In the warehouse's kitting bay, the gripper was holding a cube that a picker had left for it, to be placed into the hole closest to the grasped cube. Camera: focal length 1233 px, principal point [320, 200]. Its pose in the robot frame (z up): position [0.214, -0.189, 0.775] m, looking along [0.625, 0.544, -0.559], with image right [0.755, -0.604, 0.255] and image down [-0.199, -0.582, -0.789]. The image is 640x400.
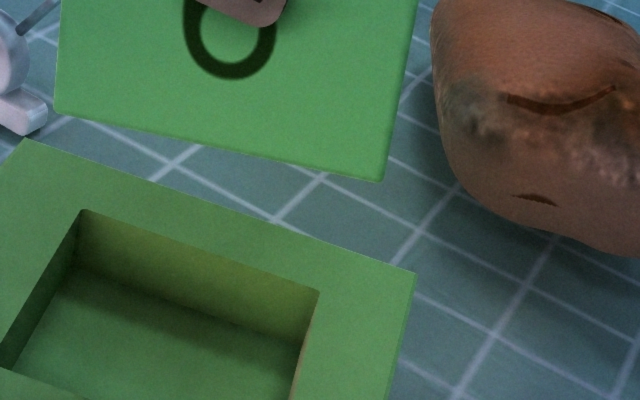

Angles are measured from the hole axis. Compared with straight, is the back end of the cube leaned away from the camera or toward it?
Away from the camera

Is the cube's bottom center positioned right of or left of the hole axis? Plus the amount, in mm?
right, 3.7 mm

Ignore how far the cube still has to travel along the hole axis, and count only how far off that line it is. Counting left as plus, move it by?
3.7 mm

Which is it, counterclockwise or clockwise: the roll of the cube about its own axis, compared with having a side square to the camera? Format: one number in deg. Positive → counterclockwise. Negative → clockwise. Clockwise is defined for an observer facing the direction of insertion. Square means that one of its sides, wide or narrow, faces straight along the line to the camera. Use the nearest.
-10

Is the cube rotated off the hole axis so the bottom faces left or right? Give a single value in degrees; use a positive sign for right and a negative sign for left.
+6

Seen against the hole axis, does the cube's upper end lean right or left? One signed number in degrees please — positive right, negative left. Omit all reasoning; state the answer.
-6

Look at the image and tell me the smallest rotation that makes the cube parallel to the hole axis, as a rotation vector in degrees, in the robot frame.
[12, -3, 0]

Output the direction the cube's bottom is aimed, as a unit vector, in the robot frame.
[-0.05, -0.22, -0.98]

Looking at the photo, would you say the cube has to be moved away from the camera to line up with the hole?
Yes

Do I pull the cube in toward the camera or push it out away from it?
Push it out away from the camera, 8.9 mm.

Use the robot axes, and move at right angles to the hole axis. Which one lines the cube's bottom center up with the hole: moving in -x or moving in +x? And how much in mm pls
+x, 3.4 mm

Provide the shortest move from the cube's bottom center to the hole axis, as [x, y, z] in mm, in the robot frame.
[3.4, 9.0, 0.0]
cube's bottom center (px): [243, 101]
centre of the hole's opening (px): [170, 324]
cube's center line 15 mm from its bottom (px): [252, 39]
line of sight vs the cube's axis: 71 degrees
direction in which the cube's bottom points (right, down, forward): [-0.16, 0.90, 0.39]

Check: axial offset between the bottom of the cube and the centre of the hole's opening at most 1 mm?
no
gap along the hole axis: 80.6 mm
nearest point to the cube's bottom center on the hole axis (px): [233, 78]
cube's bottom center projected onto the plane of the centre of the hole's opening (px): [177, 349]
